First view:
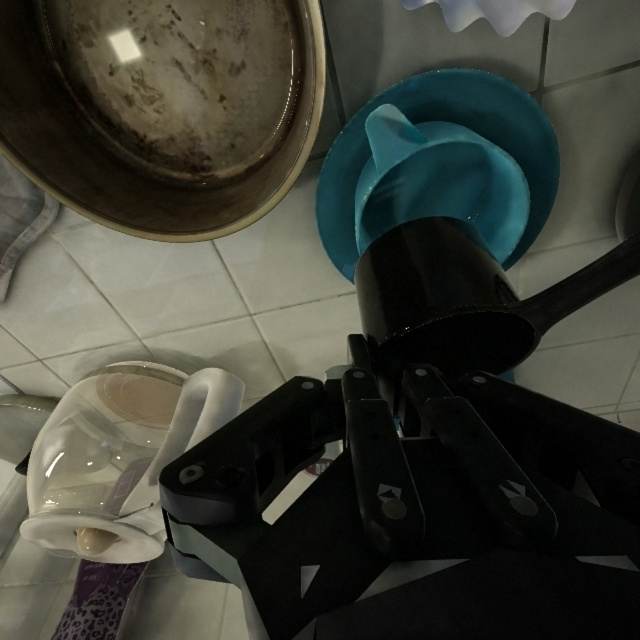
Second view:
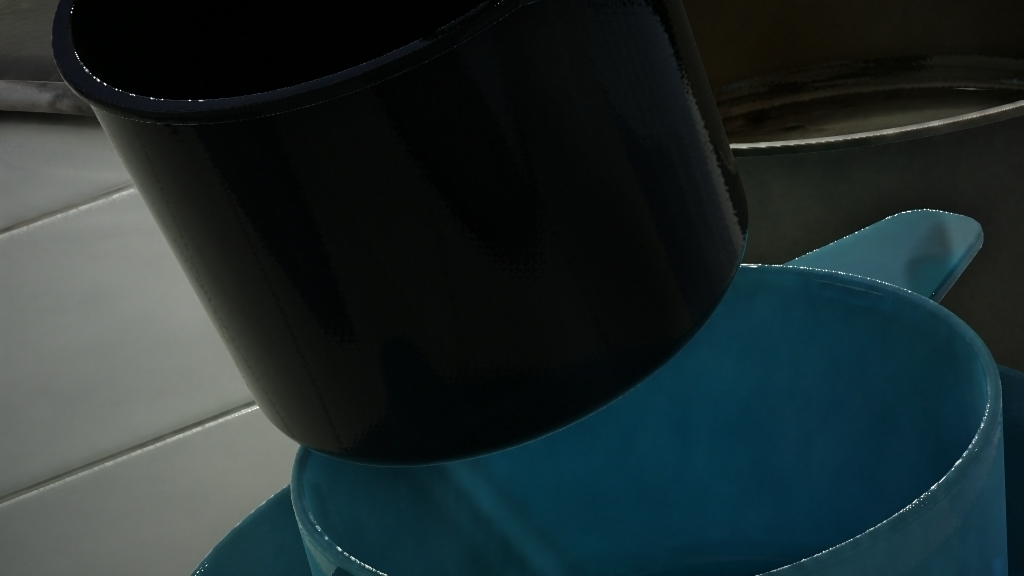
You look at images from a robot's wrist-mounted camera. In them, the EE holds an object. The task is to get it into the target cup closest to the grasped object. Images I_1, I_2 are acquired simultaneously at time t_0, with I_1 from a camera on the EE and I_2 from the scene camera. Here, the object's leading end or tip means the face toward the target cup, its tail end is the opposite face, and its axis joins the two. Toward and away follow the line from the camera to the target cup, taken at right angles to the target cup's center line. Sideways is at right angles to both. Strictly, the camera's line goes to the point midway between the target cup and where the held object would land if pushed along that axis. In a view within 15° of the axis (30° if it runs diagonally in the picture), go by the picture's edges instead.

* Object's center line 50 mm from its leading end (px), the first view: (443, 341)
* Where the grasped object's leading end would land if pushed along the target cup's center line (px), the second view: (521, 403)
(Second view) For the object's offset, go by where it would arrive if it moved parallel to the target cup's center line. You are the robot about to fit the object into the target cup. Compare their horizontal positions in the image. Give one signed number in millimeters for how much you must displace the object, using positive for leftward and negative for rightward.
-15.7 mm
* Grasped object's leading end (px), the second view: (503, 303)
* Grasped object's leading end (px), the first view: (416, 265)
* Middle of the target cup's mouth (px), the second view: (643, 422)
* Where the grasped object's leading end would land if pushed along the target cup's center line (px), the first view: (411, 250)
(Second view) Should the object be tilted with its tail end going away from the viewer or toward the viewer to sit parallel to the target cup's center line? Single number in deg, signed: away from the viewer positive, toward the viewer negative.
+8
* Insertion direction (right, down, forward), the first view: [0.01, -0.66, 0.75]
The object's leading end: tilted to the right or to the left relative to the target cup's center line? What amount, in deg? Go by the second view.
Right, 11°
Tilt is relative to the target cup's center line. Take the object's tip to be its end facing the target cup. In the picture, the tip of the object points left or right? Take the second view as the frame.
right
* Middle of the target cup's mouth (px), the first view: (440, 229)
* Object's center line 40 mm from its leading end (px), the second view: (396, 60)
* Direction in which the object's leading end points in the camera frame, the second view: [0.34, 0.77, 0.54]
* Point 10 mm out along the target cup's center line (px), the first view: (445, 238)
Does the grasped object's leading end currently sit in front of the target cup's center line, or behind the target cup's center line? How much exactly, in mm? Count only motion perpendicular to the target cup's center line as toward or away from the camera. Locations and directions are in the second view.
Behind, 11.3 mm
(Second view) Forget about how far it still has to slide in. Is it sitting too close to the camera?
No
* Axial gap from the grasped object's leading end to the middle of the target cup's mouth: 15.2 mm
